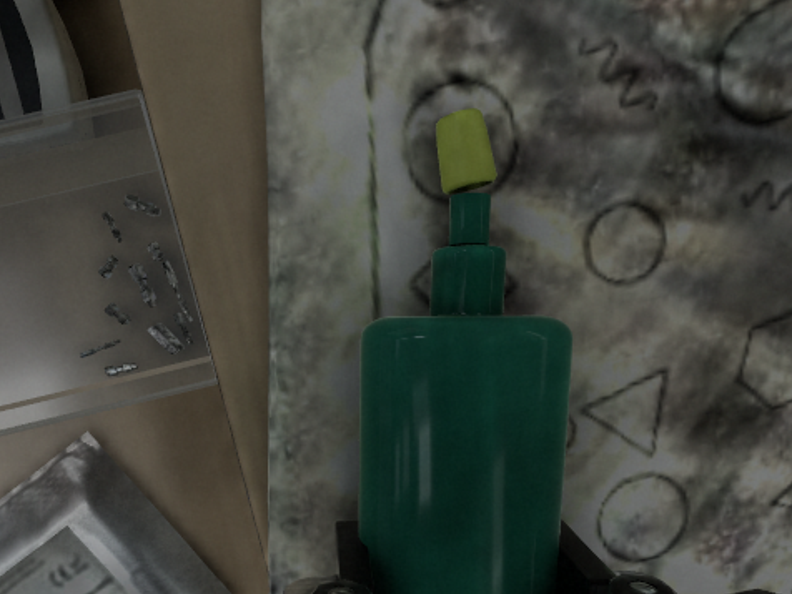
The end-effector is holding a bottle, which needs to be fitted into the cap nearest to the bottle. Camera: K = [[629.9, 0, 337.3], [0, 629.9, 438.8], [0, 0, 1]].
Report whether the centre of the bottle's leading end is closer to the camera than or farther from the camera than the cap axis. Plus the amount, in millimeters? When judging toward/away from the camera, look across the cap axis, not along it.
Hard to tell from this view: probably between 7.0 mm closer and 6.0 mm farther. A closer look or another angle would help.

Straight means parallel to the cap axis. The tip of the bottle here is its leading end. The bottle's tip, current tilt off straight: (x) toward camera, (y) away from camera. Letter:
y

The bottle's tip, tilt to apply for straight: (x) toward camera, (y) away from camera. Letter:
x

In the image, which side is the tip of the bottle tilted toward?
Right

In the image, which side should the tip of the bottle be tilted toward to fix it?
Left
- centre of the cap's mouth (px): (469, 187)
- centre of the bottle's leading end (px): (470, 196)
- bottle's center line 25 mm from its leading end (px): (466, 314)
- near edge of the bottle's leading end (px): (470, 192)
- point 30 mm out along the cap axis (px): (492, 323)
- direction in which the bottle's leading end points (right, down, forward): [0.00, -0.98, -0.19]
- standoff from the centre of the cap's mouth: 2.2 mm
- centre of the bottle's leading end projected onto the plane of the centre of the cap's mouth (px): (468, 186)
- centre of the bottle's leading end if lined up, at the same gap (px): (471, 197)
